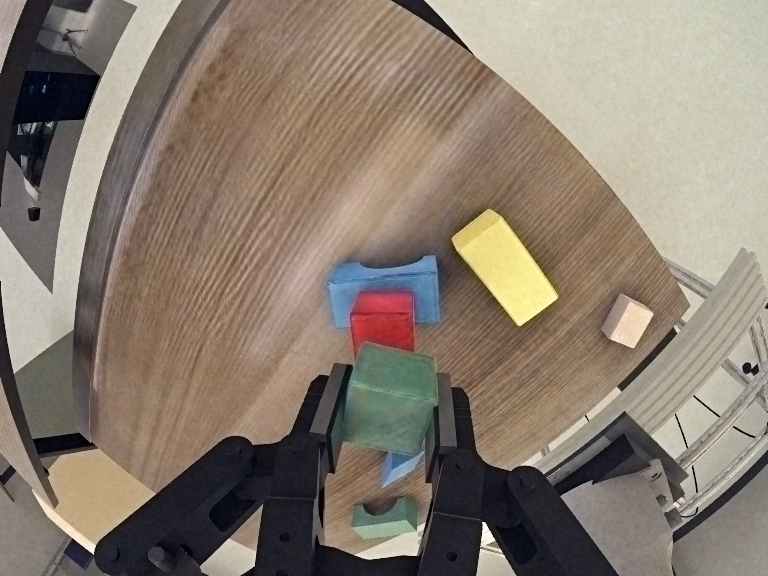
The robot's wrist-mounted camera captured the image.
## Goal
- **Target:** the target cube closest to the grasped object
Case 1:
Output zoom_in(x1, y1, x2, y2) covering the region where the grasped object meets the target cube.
zoom_in(280, 230, 460, 410)
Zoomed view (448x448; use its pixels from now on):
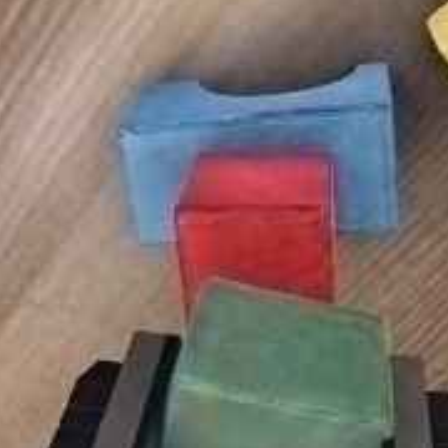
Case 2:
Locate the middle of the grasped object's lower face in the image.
[278, 366]
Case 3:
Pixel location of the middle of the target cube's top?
[255, 279]
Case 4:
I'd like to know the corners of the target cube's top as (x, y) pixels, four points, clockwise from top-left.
[171, 213], [333, 212], [333, 341], [184, 339]
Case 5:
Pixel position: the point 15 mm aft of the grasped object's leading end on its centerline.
[271, 422]
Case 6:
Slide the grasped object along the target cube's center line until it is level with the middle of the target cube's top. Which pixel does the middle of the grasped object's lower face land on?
[285, 292]
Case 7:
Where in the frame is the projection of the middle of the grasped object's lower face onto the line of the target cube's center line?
[243, 352]
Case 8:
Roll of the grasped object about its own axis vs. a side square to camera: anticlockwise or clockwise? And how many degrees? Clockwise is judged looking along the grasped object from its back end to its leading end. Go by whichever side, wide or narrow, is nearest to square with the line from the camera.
7° clockwise
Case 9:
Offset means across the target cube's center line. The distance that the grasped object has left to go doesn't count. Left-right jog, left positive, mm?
6.0 mm
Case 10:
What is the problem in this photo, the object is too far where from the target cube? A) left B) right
B
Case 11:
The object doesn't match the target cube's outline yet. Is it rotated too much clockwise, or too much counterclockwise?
It's rotated too much clockwise.
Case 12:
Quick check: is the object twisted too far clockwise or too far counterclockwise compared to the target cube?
clockwise
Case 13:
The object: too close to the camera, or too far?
Too far
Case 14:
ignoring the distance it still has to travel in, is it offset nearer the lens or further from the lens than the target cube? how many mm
further from the lens, 2.0 mm
